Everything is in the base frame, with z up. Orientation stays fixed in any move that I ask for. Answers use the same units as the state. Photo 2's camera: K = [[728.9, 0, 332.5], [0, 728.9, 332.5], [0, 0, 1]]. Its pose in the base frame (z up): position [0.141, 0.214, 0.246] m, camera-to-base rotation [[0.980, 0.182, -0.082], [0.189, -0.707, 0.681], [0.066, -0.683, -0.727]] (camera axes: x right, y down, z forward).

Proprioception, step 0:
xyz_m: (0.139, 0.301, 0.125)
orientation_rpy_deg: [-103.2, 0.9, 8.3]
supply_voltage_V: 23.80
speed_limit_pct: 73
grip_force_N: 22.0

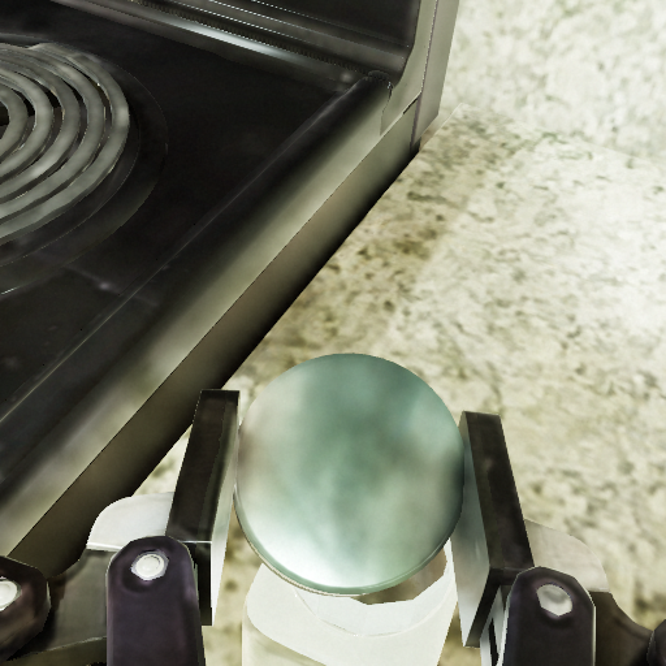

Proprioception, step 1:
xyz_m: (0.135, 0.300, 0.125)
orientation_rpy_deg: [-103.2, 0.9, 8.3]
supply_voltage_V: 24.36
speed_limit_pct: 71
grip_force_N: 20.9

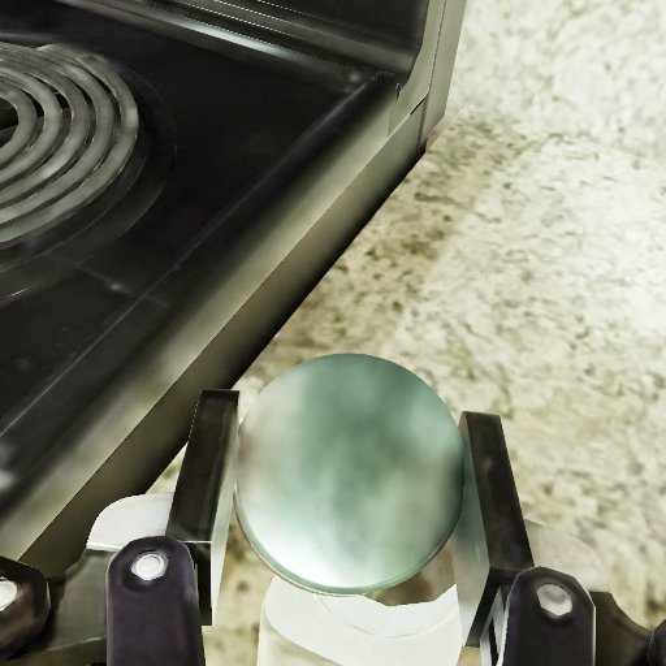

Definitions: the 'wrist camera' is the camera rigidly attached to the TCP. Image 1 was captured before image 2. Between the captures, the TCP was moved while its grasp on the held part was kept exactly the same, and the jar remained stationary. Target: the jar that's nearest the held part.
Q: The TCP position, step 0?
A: (0.139, 0.301, 0.125)
